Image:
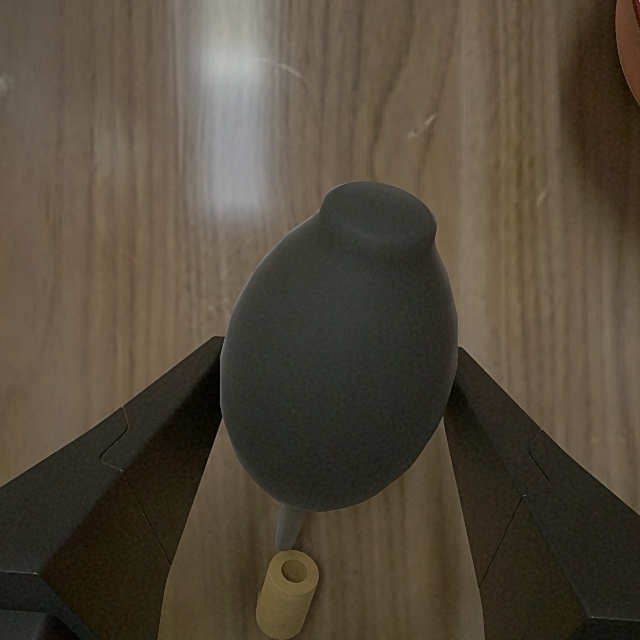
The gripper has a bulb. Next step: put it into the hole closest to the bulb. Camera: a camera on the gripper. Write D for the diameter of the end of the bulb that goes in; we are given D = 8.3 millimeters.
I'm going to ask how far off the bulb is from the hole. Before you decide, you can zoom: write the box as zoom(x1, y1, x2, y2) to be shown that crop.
zoom(190, 460, 340, 610)
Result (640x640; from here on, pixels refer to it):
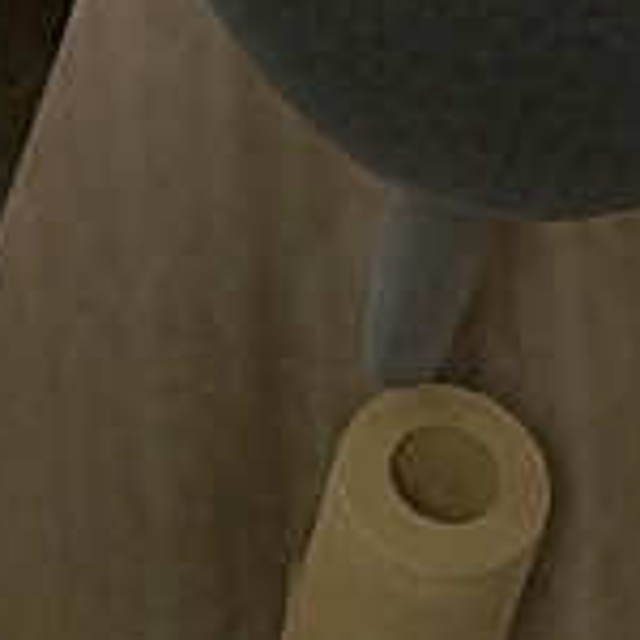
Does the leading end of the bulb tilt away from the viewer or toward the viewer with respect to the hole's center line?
away
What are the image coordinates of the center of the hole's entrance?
(445, 473)
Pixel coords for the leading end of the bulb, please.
(401, 354)
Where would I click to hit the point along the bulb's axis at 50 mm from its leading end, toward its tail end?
(495, 15)
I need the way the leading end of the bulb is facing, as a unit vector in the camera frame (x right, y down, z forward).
[-0.17, 0.73, 0.66]
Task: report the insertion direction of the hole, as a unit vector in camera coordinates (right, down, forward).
[-0.24, 0.87, 0.43]
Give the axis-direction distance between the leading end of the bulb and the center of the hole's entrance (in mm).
11.7 mm
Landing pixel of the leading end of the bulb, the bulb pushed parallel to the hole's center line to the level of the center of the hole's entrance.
(372, 452)
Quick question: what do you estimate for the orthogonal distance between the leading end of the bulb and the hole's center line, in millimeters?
6.3 mm
